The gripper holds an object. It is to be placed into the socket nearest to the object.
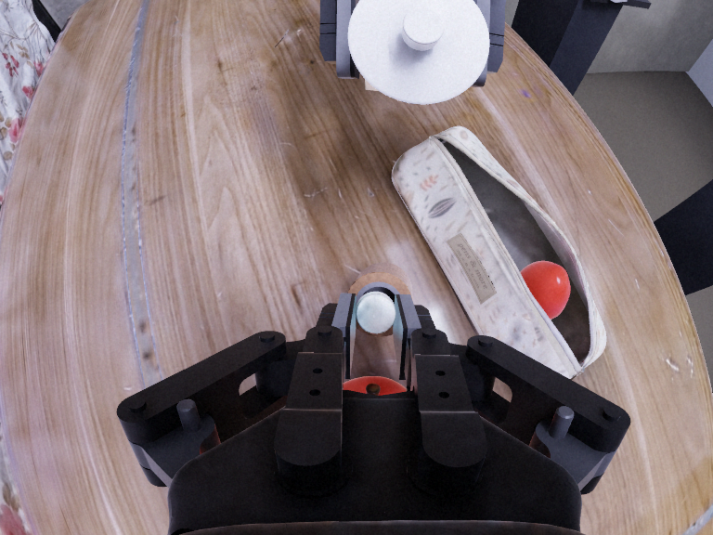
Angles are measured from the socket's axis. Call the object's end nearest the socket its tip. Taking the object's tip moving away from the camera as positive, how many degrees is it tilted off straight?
15°
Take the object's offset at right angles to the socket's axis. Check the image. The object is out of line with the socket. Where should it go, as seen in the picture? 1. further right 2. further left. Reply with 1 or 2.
1
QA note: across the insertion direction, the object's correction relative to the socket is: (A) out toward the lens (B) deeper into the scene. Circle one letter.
B
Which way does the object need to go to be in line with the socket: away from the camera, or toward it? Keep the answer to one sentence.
It needs to go away from the camera.
